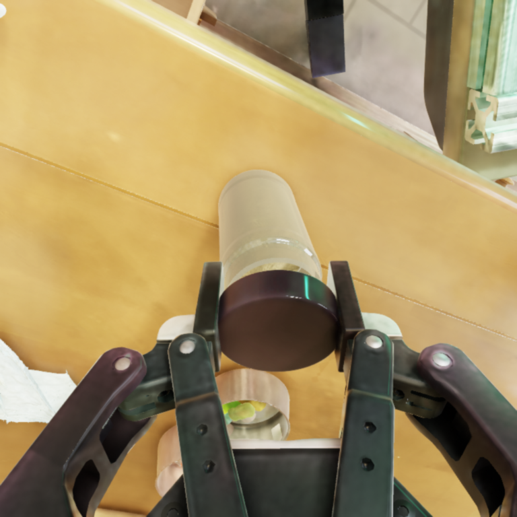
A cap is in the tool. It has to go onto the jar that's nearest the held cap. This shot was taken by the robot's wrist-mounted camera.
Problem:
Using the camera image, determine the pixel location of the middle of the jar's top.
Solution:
(275, 300)
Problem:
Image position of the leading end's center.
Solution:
(276, 311)
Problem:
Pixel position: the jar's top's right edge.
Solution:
(325, 290)
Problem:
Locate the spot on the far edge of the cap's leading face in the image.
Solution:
(285, 345)
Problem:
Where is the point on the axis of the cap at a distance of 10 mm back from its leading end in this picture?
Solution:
(277, 334)
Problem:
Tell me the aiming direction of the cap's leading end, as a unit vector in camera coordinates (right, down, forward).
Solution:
[0.00, -0.69, 0.72]
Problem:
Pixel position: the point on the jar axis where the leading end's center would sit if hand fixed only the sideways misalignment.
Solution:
(277, 311)
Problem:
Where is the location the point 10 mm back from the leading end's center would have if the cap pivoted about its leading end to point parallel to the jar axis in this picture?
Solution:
(280, 330)
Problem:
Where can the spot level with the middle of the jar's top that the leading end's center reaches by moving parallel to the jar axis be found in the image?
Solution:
(274, 300)
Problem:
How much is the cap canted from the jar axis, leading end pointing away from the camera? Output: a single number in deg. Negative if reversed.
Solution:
-10
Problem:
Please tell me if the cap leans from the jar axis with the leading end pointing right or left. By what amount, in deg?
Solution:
7° right
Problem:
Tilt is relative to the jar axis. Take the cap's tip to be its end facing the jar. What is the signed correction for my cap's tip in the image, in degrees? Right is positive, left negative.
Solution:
-7°
